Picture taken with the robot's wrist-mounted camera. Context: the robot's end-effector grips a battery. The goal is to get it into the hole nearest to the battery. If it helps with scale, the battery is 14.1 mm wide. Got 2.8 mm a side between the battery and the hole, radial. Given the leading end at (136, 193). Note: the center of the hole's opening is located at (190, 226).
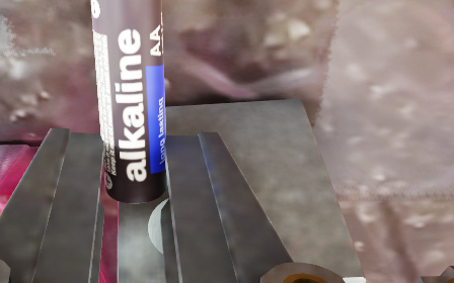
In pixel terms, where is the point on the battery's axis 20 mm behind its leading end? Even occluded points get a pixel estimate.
(132, 112)
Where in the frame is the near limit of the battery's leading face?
(136, 209)
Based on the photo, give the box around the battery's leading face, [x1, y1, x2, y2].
[107, 178, 166, 209]
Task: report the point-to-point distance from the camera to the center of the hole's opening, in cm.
14.4 cm
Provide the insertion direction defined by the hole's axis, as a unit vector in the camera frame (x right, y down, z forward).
[0.07, 0.77, 0.63]
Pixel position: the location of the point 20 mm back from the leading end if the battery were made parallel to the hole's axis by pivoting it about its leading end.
(130, 129)
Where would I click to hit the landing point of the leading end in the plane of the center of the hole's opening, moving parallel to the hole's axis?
(139, 218)
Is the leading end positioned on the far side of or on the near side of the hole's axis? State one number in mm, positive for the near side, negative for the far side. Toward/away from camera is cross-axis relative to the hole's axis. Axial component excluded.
-2.9
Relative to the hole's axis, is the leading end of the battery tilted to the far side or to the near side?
near side
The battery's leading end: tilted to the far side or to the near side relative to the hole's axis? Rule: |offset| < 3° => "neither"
near side
